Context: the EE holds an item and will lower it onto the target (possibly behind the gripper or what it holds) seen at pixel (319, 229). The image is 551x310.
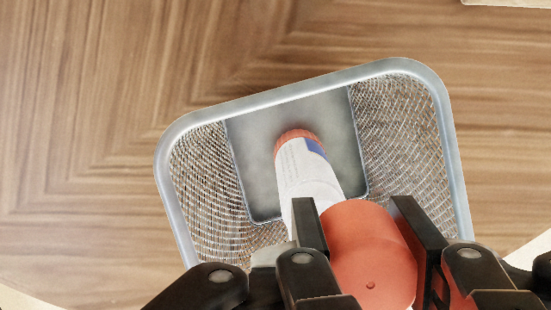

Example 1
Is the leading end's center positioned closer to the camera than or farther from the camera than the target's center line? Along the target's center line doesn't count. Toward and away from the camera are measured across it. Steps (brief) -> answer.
Leading end at (353, 239), target at (319, 229)
Gap along the axis ≈ 30.3 mm
Pushed straight on, it lands at (338, 202)
Its miss has a component of 19.9 px closer to the camera
Scale that way ≈ 2.57 px/mm
Offset = 19.9 / 2.57 = 7.7 mm
=> Closer
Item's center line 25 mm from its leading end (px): (370, 283)
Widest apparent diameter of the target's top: 64 px
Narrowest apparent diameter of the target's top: 58 px
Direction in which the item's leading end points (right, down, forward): [-0.04, -0.31, 0.95]
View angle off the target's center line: 25°
